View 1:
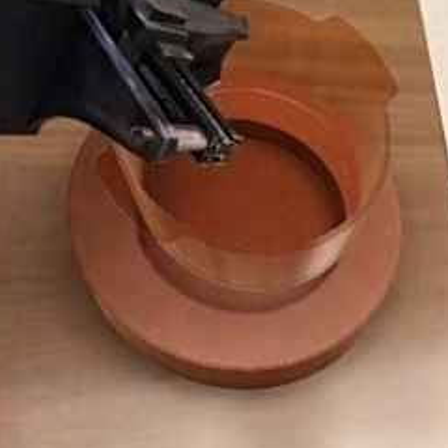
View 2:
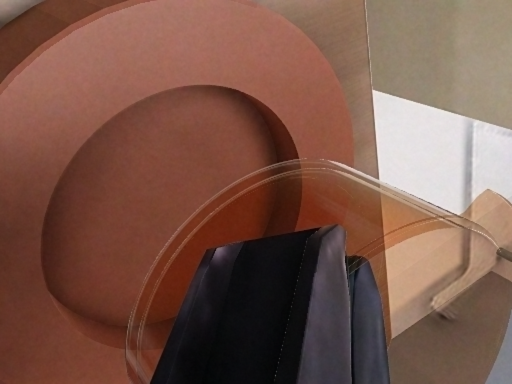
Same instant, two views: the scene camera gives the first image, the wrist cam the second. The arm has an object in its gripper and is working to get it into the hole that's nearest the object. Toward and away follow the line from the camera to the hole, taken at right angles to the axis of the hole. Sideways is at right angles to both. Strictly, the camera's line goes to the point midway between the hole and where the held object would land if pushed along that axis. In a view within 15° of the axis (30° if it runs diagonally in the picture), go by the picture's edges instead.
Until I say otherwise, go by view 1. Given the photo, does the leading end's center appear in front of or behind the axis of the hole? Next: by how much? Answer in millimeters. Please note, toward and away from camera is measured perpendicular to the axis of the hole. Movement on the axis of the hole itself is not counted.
In front, 6.7 mm

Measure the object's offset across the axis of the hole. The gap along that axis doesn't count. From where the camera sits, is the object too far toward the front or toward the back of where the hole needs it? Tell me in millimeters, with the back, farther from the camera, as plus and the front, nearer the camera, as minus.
-6.7 mm

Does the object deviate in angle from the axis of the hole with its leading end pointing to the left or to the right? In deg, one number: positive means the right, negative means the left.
0

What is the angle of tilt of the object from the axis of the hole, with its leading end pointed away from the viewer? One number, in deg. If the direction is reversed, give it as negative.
1
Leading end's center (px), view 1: [253, 186]
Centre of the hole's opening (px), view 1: [243, 213]
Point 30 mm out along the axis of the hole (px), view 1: [243, 174]
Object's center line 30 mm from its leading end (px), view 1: [255, 140]
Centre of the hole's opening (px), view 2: [188, 226]
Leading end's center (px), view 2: [269, 301]
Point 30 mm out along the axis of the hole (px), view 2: [244, 276]
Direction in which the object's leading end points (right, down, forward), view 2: [-0.56, -0.39, 0.73]
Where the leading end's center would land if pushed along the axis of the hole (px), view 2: [202, 241]
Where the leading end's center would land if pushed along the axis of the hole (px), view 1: [252, 229]
